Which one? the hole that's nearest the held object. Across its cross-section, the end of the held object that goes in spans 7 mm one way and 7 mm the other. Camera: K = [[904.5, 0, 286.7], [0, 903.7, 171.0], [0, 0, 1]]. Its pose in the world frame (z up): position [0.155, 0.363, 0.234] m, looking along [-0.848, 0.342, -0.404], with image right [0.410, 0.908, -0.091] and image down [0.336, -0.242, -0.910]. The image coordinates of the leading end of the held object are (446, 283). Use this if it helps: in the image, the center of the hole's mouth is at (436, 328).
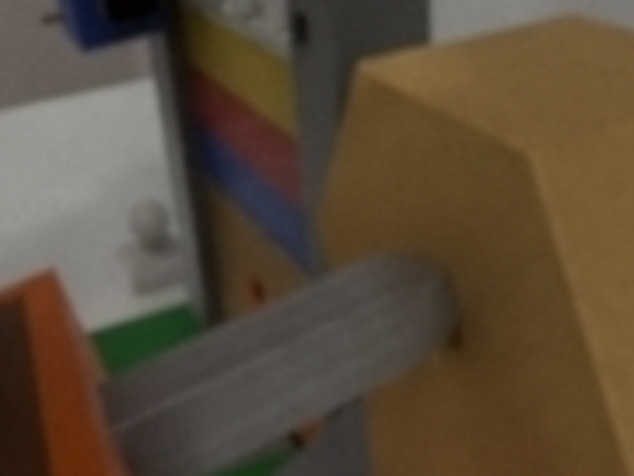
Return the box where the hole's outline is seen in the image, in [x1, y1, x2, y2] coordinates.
[409, 266, 464, 393]
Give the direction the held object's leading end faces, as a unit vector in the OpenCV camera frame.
[0.90, -0.39, 0.21]
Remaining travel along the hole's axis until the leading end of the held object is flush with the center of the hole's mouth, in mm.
1.7 mm
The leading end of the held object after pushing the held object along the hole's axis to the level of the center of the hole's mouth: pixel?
(464, 277)
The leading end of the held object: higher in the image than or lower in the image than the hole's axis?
Higher
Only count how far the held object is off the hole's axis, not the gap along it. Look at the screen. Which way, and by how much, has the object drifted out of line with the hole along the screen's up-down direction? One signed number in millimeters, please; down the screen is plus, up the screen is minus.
-3.2 mm
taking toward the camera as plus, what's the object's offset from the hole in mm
+8.1 mm
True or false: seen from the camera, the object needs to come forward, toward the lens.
False
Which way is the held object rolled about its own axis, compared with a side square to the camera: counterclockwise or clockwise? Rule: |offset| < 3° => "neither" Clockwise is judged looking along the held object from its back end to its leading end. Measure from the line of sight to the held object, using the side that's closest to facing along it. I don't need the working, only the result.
Clockwise
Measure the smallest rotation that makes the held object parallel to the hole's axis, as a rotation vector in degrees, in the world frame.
[-11, 0, 3]
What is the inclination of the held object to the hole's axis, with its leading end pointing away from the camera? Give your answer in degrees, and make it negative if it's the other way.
-10
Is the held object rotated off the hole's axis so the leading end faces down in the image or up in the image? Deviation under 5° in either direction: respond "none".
Up
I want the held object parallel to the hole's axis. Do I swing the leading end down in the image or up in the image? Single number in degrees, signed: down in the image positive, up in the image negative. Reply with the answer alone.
7
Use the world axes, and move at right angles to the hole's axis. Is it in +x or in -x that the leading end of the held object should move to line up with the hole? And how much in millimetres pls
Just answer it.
-x, 4.5 mm
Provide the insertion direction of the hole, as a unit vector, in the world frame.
[0.00, 1.00, 0.00]
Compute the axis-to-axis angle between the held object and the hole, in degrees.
12°
